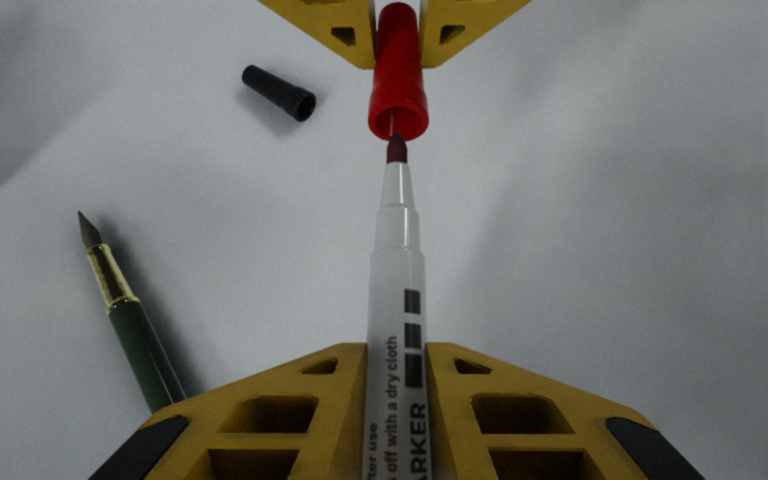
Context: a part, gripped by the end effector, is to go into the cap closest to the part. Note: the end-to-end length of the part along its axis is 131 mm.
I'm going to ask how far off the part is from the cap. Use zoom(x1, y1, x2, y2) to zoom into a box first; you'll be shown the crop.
zoom(290, 60, 470, 240)
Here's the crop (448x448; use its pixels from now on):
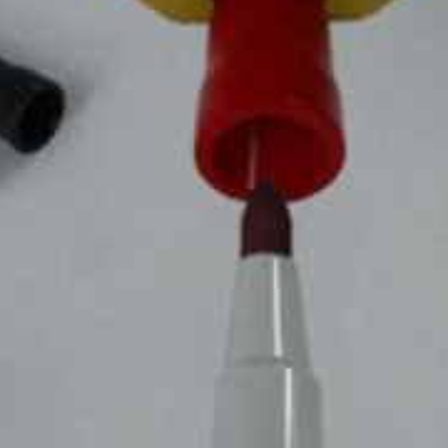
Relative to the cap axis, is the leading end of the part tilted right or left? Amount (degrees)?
0.0°
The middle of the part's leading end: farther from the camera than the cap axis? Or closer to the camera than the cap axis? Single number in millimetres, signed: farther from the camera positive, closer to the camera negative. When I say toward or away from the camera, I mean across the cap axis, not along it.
-1
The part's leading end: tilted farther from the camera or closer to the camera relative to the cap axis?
closer
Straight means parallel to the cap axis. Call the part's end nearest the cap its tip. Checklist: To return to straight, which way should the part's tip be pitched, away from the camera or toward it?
The tip should be pitched 5.9° away from the camera.
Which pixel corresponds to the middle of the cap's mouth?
(269, 158)
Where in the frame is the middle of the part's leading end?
(266, 184)
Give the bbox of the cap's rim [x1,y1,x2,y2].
[213, 119, 327, 195]
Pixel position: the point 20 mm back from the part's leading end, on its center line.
(266, 388)
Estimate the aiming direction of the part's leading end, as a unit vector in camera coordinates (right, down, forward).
[0.01, -0.93, 0.37]
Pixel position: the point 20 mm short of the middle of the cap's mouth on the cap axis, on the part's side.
(269, 345)
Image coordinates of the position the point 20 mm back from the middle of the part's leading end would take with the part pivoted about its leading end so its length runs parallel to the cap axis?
(265, 376)
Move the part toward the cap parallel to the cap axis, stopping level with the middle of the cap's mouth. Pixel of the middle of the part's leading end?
(266, 154)
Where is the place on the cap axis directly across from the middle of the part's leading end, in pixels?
(269, 188)
